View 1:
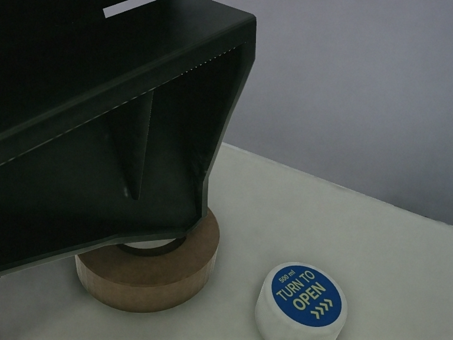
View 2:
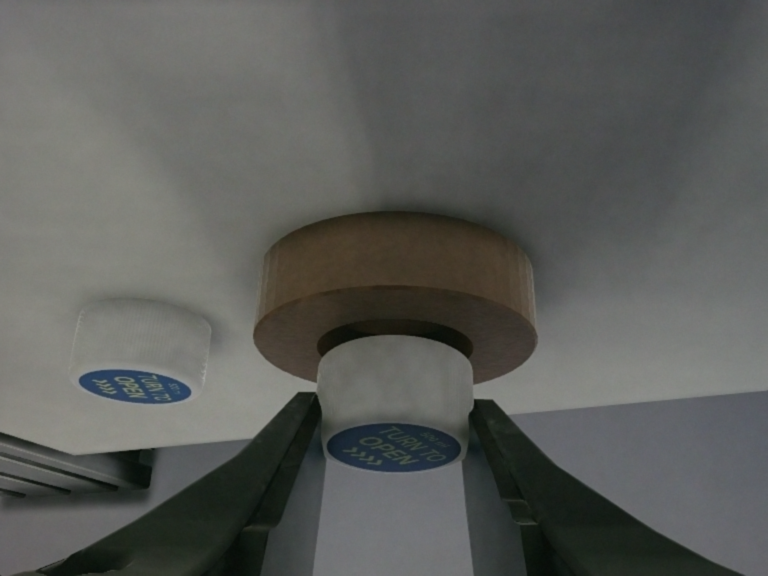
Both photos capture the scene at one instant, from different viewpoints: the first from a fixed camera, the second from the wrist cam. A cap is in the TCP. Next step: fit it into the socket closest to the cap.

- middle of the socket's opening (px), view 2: (394, 350)
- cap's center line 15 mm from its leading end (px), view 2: (393, 444)
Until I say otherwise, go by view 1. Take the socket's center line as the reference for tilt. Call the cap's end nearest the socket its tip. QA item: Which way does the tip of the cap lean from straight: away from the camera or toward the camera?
The tip leans 4° away from the camera.
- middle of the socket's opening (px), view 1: (149, 226)
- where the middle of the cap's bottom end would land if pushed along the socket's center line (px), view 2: (395, 349)
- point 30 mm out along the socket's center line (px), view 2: (393, 504)
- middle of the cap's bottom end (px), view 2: (395, 372)
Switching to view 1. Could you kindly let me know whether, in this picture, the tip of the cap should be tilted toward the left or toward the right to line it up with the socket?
The tip should be tilted toward the left.
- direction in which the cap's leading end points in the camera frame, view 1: [-0.07, 0.77, 0.63]
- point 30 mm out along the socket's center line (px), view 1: (152, 163)
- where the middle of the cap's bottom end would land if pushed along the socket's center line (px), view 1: (149, 226)
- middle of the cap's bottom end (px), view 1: (149, 217)
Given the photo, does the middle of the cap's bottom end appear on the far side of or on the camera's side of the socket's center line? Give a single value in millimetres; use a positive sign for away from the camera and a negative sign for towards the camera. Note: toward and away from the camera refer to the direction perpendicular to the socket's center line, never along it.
0.0
